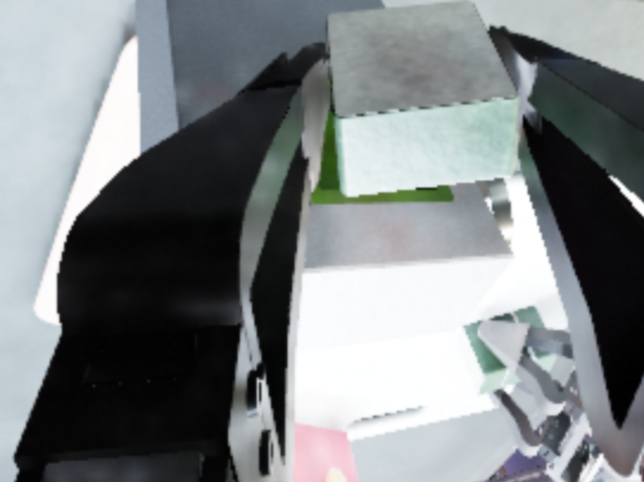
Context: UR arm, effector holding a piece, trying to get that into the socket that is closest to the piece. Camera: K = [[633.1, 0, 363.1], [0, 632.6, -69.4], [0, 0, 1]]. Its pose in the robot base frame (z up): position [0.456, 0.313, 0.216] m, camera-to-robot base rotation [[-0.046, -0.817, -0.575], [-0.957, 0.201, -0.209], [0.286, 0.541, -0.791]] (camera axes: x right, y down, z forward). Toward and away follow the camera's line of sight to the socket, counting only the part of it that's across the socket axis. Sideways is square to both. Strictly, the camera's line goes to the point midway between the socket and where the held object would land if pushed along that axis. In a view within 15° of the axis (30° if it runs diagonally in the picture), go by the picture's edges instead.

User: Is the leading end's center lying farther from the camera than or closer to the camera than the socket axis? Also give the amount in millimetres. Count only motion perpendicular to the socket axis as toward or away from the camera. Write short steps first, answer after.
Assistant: Leading end at (413, 126), socket at (360, 132)
Gap along the axis ≈ 29.5 mm
Pushed straight in, it lands at (362, 207)
Its miss has a component of 60.8 px closer to the camera
Scale that way ≈ 2.64 px/mm
Offset = 60.8 / 2.64 = 23.0 mm
Final answer: Closer, 23.0 mm
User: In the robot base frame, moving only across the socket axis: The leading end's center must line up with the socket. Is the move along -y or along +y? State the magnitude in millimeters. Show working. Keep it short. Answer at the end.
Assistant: Move right ≈ -10.7 mm, along [-0.34, -0.67, 0.66]
Move farther from the camera ≈ 23.0 mm, along [-0.30, -0.59, -0.75]
y: -10.7 × -0.67 + 23.0 × -0.59 = -6.4 mm
Final answer: -y, 6.4 mm
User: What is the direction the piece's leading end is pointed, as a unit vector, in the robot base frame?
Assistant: [-0.98, 0.04, 0.18]
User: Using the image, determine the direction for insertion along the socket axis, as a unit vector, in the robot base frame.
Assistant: [-0.89, 0.46, 0.00]
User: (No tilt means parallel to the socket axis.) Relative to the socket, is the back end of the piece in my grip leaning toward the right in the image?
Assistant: No
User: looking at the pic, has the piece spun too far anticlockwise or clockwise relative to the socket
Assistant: clockwise
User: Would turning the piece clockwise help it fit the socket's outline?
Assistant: No.
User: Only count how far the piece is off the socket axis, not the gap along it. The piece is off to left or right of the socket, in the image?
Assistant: Right
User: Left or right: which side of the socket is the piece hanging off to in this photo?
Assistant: right
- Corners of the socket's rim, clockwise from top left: (286, 78), (392, 86), (440, 189), (319, 190)
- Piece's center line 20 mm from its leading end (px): (411, 54)
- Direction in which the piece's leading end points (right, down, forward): [0.06, 0.91, 0.41]
